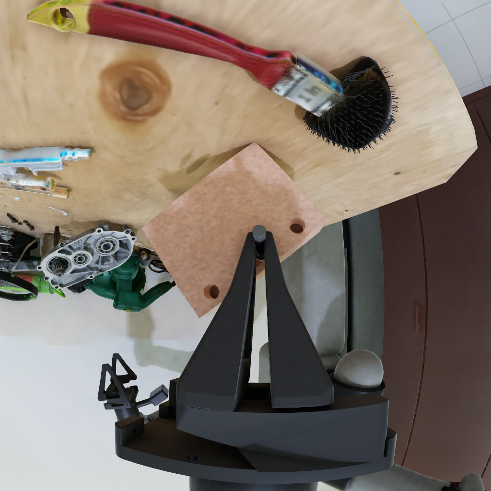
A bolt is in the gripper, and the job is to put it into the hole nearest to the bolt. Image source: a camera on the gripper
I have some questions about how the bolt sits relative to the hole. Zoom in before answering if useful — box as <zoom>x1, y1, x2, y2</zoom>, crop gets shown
<zoom>210, 190, 310, 290</zoom>
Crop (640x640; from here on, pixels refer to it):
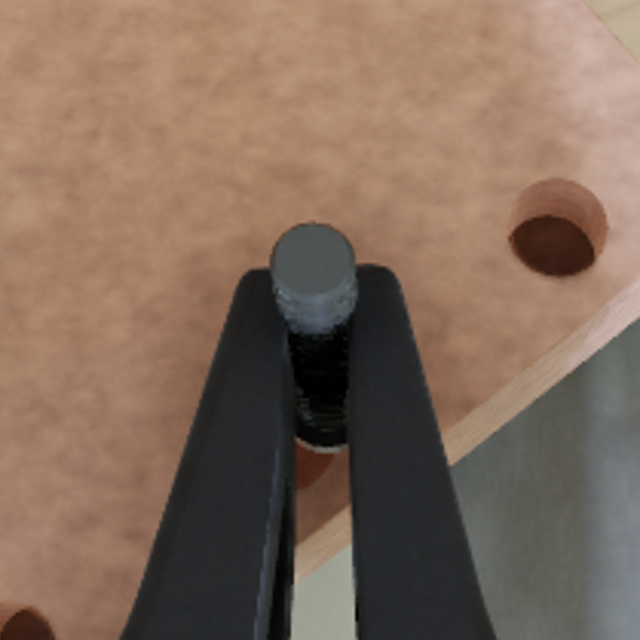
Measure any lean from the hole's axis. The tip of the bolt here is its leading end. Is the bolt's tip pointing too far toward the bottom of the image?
Yes
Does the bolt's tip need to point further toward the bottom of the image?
No
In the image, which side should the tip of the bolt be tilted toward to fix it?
Right
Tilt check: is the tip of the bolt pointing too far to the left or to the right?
left
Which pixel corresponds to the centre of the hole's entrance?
(283, 440)
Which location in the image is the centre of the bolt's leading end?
(328, 411)
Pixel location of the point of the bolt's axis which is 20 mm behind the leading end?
(322, 349)
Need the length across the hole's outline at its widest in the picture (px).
105 px
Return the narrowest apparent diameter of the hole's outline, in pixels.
103 px
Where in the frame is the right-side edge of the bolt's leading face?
(374, 411)
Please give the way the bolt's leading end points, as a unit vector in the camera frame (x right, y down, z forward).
[0.09, 0.28, 0.96]
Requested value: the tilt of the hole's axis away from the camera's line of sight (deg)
9°
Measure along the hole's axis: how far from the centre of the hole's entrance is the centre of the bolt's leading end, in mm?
Hard to tell from nearly end-on: probably 0 to 15 mm. A look from the side would settle it.
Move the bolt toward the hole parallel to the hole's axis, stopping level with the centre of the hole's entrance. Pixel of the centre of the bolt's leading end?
(337, 429)
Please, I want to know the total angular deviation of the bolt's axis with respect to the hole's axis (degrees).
6°
